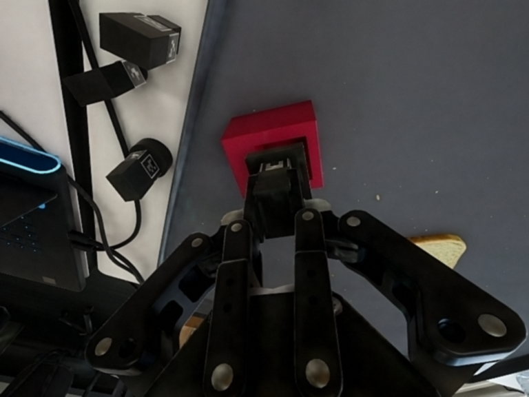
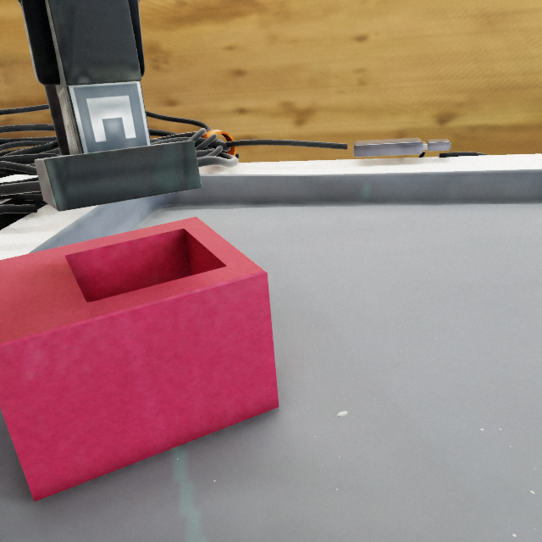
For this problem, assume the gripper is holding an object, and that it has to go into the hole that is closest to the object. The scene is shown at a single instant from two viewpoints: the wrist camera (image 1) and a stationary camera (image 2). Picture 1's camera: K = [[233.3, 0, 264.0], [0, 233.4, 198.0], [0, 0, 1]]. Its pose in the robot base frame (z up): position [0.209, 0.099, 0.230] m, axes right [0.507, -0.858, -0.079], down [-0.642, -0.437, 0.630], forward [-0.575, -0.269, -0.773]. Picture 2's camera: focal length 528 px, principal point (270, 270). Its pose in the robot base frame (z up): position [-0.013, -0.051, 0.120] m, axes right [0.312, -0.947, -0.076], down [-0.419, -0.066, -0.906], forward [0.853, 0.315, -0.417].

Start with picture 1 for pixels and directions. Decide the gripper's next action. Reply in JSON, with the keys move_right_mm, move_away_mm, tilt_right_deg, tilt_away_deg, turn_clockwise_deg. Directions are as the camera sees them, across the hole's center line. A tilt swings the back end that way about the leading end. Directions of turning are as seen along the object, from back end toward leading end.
{"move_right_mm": 3.3, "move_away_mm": 4.2, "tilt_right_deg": 0, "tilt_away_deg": 10, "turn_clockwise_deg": 0}

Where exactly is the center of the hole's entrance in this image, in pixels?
(284, 163)

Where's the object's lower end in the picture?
(280, 172)

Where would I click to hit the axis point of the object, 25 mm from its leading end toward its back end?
(279, 186)

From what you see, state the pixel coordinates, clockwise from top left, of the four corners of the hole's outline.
(254, 146), (306, 135), (312, 179), (266, 186)

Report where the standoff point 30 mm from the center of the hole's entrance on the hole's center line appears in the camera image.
(284, 183)

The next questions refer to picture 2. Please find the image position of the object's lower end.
(118, 195)

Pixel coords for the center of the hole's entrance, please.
(141, 260)

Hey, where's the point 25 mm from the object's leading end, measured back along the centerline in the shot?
(102, 113)

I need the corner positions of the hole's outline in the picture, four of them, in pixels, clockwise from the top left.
(65, 255), (184, 228), (227, 266), (83, 304)

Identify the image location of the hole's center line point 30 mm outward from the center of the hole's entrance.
(123, 169)

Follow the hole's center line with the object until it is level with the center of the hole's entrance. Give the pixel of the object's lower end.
(131, 257)

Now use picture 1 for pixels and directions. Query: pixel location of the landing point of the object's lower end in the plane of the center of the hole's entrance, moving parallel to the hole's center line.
(280, 159)

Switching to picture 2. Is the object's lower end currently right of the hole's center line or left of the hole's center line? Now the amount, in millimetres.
3 mm left
